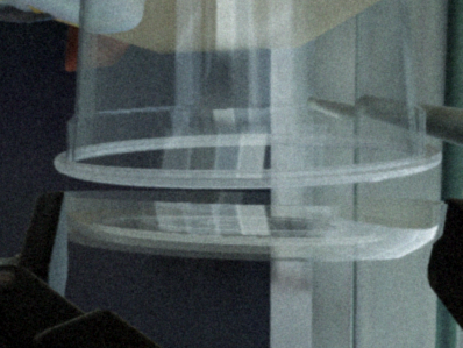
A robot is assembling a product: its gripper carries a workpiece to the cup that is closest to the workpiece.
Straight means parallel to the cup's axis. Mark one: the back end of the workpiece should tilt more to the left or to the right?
right

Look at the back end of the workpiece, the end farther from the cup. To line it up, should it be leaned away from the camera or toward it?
Away

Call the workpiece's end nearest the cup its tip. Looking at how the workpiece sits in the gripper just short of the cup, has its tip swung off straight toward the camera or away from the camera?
Its tip has swung 8° away from the camera.
